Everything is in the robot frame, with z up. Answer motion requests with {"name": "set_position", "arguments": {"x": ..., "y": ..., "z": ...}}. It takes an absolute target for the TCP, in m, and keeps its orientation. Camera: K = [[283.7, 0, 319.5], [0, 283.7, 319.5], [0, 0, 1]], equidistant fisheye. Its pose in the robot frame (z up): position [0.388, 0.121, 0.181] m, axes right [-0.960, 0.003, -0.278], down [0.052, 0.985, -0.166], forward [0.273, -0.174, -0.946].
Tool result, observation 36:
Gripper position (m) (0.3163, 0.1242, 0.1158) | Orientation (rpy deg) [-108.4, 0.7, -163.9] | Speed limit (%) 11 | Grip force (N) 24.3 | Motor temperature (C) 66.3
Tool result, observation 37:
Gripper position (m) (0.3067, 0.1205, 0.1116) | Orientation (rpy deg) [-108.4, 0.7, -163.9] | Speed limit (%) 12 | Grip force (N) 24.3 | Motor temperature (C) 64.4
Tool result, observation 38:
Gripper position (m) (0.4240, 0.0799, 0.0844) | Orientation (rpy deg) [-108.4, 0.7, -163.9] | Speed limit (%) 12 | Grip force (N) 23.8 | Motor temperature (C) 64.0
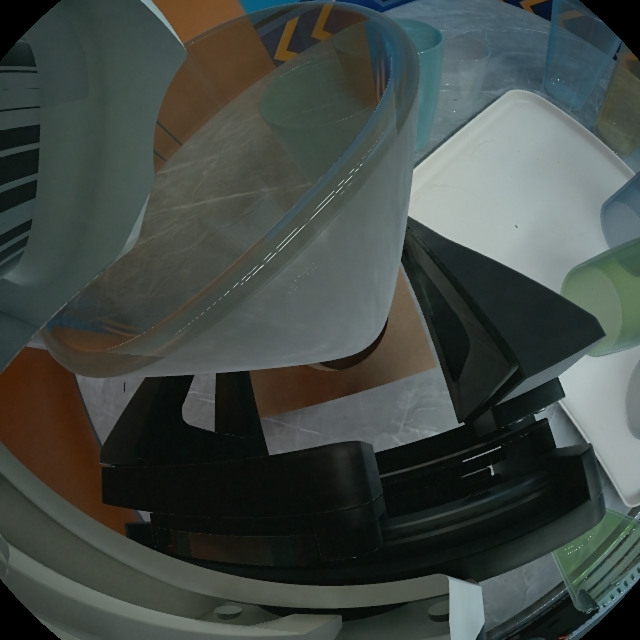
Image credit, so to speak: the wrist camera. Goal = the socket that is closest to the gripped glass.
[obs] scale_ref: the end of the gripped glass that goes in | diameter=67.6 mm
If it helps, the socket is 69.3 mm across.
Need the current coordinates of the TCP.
(0.4240, 0.0799, 0.0844)
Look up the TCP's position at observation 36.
(0.3163, 0.1242, 0.1158)
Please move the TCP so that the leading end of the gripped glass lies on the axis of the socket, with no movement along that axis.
{"name": "set_position", "arguments": {"x": 0.4293, "y": 0.0824, "z": 0.0844}}
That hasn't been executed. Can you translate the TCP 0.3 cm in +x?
{"name": "set_position", "arguments": {"x": 0.4270, "y": 0.0799, "z": 0.0844}}
